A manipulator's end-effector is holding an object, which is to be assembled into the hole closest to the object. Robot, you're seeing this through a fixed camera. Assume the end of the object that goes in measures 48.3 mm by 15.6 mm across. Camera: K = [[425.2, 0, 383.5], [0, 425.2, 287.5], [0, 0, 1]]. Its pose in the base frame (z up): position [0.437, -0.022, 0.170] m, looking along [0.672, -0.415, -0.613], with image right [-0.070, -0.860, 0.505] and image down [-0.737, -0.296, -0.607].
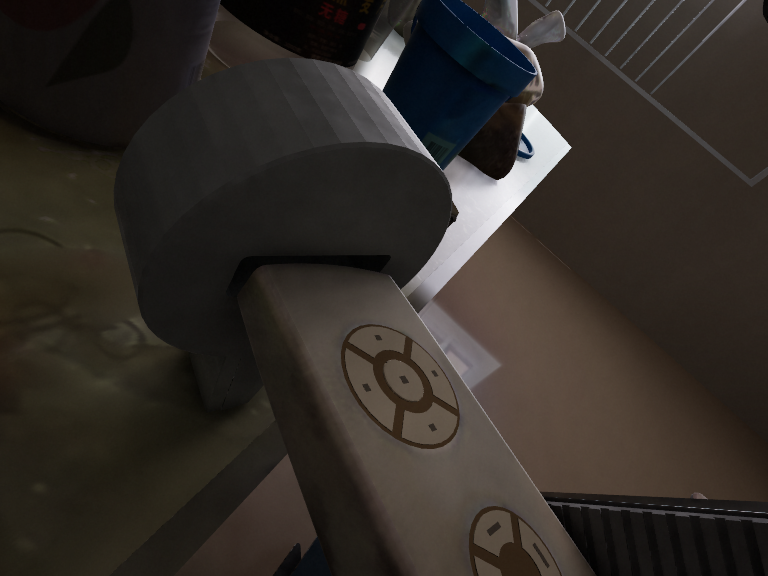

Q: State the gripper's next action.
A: Roll the object 7 degrees counterclockwise, as seen from its back end. Then push it straight in.

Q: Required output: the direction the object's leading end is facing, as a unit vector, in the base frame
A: [0.90, 0.44, -0.04]

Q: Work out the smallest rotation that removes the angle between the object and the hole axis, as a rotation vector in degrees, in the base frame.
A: [1, -2, 0]

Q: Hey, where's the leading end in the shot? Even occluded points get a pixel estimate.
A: (319,279)

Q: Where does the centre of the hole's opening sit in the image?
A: (316,274)

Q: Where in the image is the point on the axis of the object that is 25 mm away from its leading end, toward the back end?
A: (358,353)

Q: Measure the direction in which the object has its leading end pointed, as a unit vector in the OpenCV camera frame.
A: [-0.46, -0.77, 0.45]

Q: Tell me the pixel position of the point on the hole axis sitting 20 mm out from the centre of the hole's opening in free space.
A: (345,332)

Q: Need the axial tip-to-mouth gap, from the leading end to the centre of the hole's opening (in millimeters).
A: 2.1 mm

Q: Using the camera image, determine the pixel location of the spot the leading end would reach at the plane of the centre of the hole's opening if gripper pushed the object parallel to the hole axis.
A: (316,273)

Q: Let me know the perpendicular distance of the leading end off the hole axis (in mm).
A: 0.3 mm
